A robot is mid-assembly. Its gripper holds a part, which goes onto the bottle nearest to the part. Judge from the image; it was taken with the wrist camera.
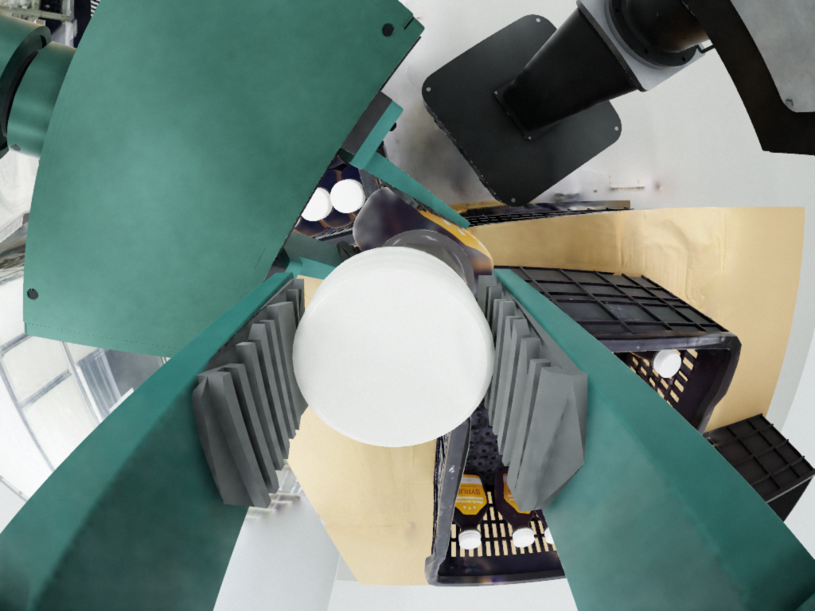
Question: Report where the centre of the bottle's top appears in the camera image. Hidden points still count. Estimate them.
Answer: (419, 299)
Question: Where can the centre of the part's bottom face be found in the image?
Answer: (393, 329)
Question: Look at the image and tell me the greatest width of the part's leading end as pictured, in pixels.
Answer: 165 px
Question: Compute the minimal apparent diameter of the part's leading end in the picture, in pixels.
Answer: 152 px
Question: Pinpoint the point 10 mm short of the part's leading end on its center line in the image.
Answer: (393, 349)
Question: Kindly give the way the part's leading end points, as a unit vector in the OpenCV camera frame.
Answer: [-0.04, -0.32, 0.95]
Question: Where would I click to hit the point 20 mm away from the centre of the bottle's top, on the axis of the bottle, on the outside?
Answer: (416, 324)
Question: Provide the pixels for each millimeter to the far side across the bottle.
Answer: 3.0
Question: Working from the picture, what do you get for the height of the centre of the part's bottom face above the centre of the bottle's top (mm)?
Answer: 34.8 mm
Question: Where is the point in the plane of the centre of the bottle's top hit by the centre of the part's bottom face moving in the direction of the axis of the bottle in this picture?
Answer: (405, 284)
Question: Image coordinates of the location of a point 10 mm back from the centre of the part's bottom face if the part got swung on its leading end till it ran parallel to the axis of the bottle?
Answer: (387, 349)
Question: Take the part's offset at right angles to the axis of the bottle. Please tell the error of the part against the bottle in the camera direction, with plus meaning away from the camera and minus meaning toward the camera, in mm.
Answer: -4.0 mm
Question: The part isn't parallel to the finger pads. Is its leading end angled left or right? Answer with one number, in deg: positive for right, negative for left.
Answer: -0.7
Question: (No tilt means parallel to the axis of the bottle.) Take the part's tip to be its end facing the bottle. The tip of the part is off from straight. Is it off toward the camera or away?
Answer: away
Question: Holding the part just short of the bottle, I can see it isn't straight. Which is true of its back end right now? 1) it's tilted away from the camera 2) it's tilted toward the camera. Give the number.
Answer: 2
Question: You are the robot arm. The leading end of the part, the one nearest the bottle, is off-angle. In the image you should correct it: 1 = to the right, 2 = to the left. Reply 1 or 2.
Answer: 1
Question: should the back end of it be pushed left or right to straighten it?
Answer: left
